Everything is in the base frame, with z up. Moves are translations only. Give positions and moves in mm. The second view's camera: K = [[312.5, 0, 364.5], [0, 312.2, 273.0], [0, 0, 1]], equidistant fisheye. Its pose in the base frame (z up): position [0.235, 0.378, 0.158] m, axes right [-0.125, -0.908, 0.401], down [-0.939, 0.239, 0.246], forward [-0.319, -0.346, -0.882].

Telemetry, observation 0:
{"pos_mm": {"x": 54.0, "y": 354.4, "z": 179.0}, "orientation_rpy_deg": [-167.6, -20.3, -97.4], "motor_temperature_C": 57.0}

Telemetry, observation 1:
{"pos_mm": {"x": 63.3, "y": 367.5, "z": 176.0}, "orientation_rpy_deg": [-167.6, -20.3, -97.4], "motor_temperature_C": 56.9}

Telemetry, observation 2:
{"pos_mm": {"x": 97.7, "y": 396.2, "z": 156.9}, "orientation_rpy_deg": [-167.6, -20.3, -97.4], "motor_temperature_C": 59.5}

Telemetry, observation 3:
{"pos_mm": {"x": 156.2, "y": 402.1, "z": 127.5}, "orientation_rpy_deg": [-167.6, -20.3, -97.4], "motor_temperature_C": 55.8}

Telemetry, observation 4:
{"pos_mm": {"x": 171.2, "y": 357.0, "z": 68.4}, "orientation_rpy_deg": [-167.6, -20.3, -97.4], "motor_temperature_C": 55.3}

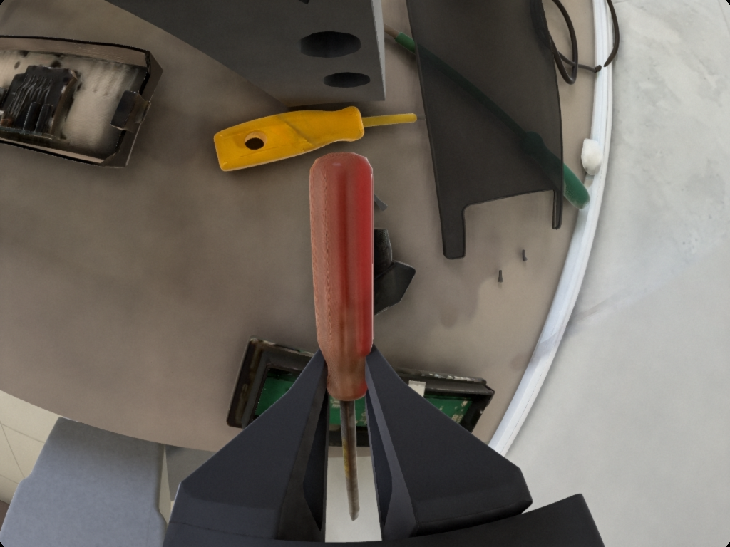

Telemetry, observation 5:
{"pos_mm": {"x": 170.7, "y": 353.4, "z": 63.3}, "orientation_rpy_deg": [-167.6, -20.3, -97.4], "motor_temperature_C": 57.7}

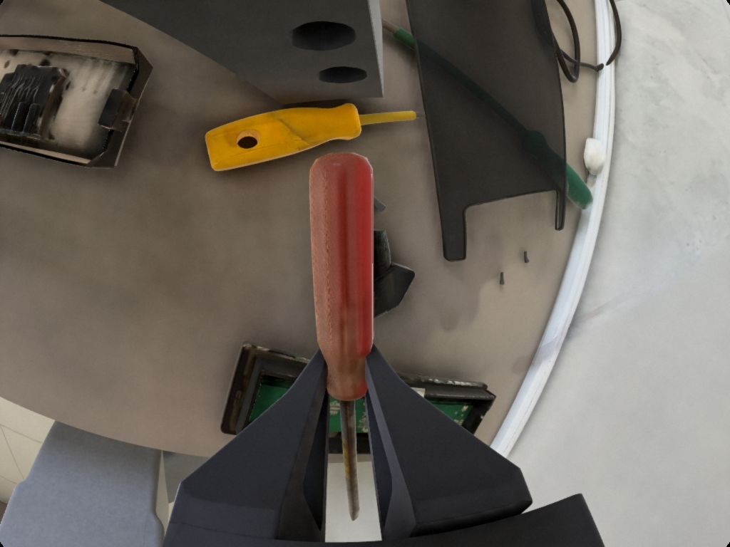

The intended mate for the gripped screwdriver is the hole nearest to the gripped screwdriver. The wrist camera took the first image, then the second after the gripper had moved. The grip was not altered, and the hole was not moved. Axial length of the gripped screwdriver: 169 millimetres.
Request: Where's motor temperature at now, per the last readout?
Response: 57.7 C
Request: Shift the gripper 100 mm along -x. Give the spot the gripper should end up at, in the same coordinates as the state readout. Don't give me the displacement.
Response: {"x": 70.7, "y": 353.4, "z": 63.3}
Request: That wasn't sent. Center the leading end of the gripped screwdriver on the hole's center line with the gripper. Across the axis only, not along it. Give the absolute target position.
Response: {"x": 171.5, "y": 359.9, "z": 65.8}
